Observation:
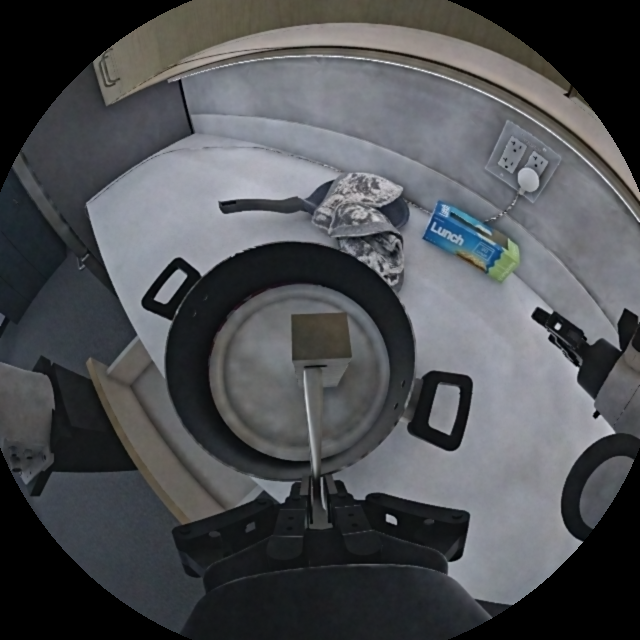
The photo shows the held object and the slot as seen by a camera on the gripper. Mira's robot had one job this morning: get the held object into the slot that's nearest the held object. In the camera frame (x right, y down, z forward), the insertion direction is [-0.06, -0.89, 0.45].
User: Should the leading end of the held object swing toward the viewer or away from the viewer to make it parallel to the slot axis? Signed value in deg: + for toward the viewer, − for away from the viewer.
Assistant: -7.8
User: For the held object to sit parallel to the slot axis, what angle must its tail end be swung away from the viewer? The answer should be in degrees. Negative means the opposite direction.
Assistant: -7.8
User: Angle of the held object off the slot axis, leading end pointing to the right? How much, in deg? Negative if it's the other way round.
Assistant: 1.1
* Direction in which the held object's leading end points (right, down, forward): [-0.04, -0.94, 0.33]
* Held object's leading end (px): (312, 367)
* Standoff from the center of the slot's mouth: 2 mm
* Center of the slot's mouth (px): (315, 366)
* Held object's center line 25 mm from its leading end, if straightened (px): (314, 400)
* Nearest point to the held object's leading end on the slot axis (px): (315, 369)
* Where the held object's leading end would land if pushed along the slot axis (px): (312, 364)
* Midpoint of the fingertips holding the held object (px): (318, 490)
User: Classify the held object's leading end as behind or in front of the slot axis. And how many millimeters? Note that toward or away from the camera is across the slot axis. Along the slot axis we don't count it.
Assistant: Can't tell exactly from this view: somewhere between 9 mm in front and 4 mm behind. I'd look again from closer, or from another side.
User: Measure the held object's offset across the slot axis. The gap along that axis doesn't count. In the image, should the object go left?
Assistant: No
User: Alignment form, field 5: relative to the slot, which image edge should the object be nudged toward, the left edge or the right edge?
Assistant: Right edge
